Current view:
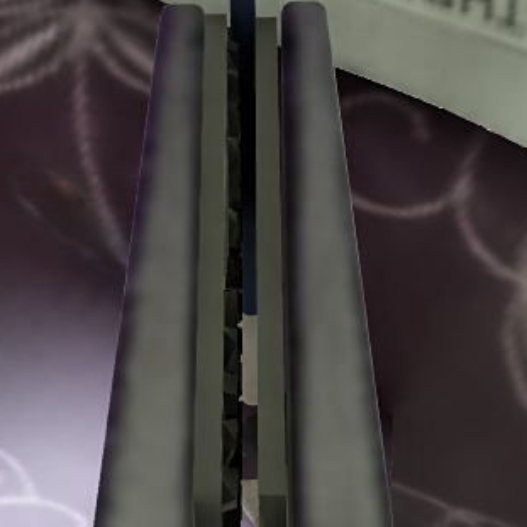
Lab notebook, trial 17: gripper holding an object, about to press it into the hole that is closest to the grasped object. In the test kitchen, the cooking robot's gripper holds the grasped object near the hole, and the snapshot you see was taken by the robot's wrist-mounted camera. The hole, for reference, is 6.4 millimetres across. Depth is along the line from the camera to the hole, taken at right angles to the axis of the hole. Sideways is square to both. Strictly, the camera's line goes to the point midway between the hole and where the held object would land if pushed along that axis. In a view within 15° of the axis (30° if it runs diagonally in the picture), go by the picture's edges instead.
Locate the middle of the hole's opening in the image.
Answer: (259, 434)
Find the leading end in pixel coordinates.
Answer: (253, 400)
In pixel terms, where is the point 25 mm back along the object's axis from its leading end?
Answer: (249, 240)
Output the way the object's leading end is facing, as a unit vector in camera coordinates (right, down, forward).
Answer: [0.07, 0.80, 0.59]
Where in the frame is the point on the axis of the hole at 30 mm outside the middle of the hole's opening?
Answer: (144, 255)
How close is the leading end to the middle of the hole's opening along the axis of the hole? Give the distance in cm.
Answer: 0.16 cm
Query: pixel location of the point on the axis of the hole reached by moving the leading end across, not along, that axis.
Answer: (253, 425)
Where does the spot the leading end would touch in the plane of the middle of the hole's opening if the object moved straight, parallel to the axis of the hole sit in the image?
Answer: (259, 409)
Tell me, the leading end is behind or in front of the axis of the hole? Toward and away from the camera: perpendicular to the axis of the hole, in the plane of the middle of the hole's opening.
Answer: behind
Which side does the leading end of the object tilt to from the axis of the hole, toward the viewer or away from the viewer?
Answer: away
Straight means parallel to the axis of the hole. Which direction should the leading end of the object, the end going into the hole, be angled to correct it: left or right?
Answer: right
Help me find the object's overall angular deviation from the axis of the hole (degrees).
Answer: 22
